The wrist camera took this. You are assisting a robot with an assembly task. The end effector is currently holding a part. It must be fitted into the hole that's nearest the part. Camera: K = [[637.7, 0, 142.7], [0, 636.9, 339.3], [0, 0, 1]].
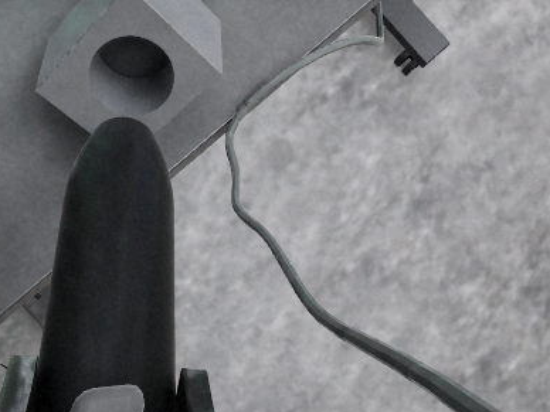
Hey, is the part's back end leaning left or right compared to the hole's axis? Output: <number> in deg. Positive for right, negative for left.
1
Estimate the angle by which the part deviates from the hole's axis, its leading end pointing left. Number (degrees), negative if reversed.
1
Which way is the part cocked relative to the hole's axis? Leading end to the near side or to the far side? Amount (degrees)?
0°
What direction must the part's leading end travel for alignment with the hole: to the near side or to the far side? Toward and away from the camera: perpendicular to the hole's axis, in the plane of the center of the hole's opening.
far side
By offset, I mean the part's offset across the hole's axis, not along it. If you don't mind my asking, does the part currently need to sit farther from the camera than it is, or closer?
farther
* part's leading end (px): (123, 143)
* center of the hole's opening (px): (131, 77)
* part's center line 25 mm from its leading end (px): (120, 185)
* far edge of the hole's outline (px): (127, 115)
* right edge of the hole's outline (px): (173, 83)
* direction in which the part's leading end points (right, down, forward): [0.03, -0.80, 0.60]
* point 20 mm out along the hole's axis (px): (128, 103)
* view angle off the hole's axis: 31°
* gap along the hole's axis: 63.0 mm
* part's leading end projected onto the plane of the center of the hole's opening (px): (133, 56)
